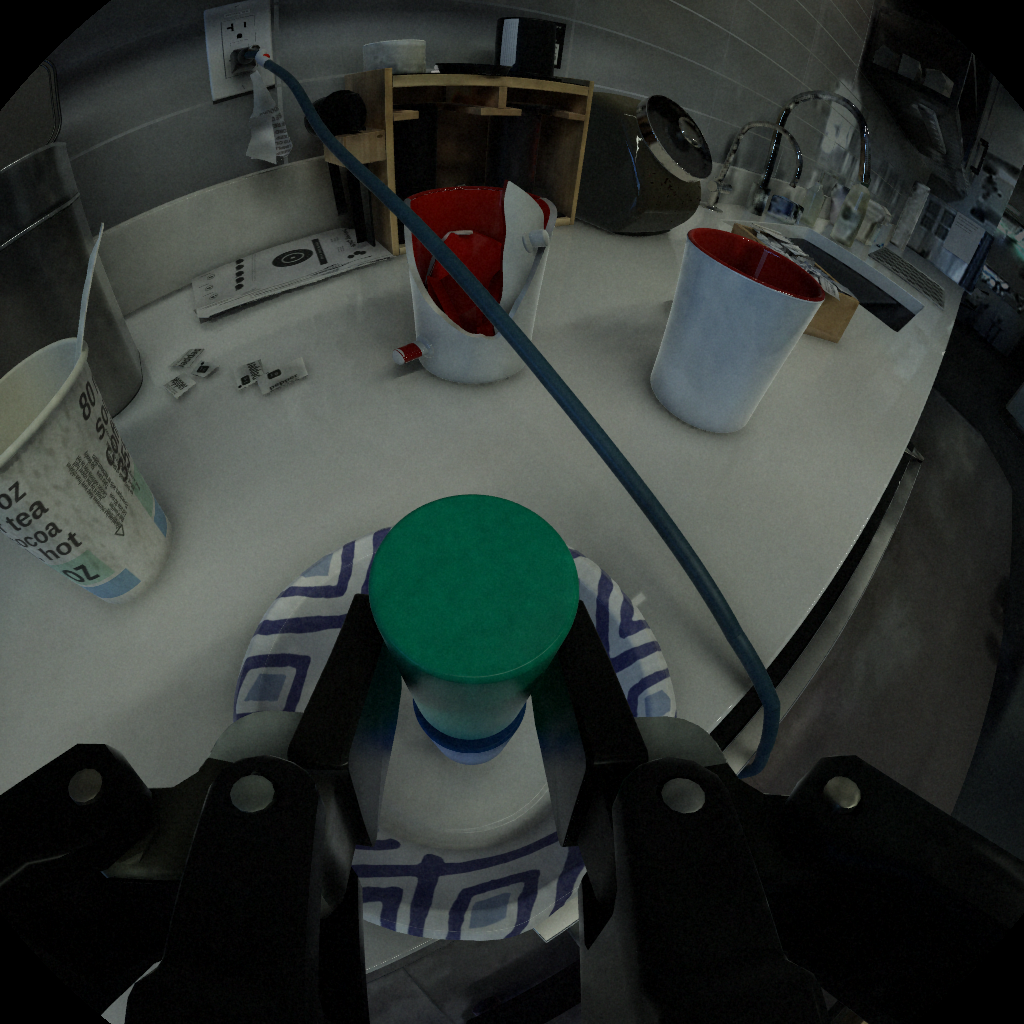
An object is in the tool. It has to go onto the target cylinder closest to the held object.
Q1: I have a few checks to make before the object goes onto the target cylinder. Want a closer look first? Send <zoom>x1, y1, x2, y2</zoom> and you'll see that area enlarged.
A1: <zoom>270, 540, 590, 860</zoom>
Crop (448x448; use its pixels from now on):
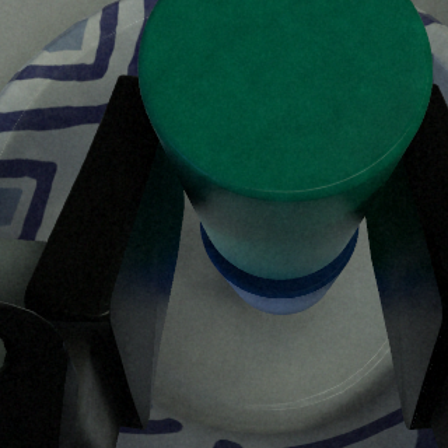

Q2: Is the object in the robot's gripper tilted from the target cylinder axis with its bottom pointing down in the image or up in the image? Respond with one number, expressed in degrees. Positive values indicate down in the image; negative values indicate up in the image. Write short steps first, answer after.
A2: Bottom at (279, 203)
50 mm back along its center line: (284, 96)
If it were straight, that would be at (277, 96)
The difference has a component of 0.3 px up in the image
At about 8.45 px/mm, that's 0.3 / 8.45 = 0.0 mm
Its top leans asin(0.0 / 50) = 0° that way
=> 0

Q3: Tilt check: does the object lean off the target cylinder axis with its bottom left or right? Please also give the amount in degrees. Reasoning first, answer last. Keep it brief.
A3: Bottom at (279, 203)
50 mm back along its center line: (284, 96)
If it were straight, that would be at (277, 96)
The difference has a component of 6.7 px right
At about 9.26 px/mm, that's 6.7 / 9.26 = 0.7 mm
Its top leans asin(0.7 / 50) = 1° that way, so its bottom points left
=> Left, 1 deg

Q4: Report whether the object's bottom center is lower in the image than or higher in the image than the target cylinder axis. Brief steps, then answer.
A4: Bottom at (279, 203), target cylinder at (279, 219)
Gap along the axis ≈ 1.5 mm
Pushed straight on, it lands at (279, 205)
Its miss has a component of 13.7 px up in the image
Scale that way ≈ 5.23 px/mm
Offset = 13.7 / 5.23 = 2.6 mm
=> Higher

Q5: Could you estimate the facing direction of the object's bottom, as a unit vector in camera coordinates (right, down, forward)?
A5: [-0.10, 0.58, 0.81]

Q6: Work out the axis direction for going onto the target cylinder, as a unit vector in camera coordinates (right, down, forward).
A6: [-0.08, 0.58, 0.81]
